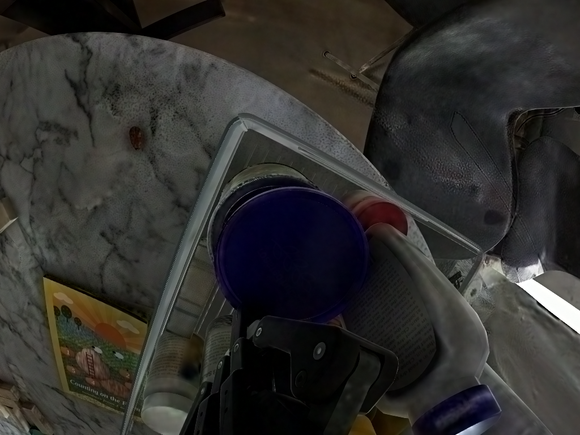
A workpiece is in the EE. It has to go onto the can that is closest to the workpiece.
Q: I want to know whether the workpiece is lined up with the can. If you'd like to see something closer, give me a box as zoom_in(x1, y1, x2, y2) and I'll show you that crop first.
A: zoom_in(220, 90, 470, 340)
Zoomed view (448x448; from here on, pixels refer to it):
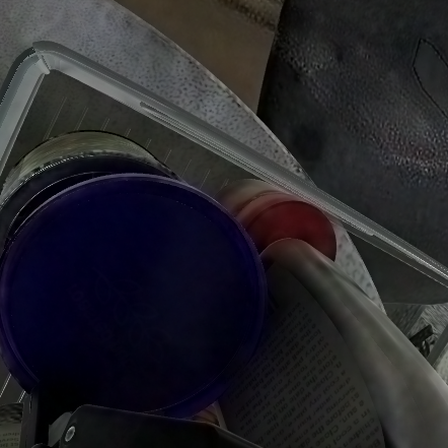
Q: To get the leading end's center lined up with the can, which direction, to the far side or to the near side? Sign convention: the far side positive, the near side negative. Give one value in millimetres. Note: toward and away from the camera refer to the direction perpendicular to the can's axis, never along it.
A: -6.1
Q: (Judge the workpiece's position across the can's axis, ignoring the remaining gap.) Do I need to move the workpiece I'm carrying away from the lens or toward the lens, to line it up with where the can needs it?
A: I need to move it toward the lens.
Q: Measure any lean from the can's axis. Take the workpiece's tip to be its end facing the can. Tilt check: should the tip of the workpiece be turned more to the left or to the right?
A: left
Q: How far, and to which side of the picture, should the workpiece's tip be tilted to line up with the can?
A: 3° to the left
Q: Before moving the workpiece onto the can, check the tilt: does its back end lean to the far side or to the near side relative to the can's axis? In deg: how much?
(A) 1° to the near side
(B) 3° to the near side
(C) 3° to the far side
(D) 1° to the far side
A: B
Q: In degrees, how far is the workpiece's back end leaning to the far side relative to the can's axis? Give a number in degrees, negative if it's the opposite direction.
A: -3
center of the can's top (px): (101, 274)
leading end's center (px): (129, 307)
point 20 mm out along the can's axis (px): (107, 298)
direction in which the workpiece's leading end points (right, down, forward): [-0.07, -0.26, 0.96]
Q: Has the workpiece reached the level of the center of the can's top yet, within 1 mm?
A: no
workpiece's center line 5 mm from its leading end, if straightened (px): (131, 314)
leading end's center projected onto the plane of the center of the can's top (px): (121, 285)
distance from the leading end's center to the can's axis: 8.4 mm
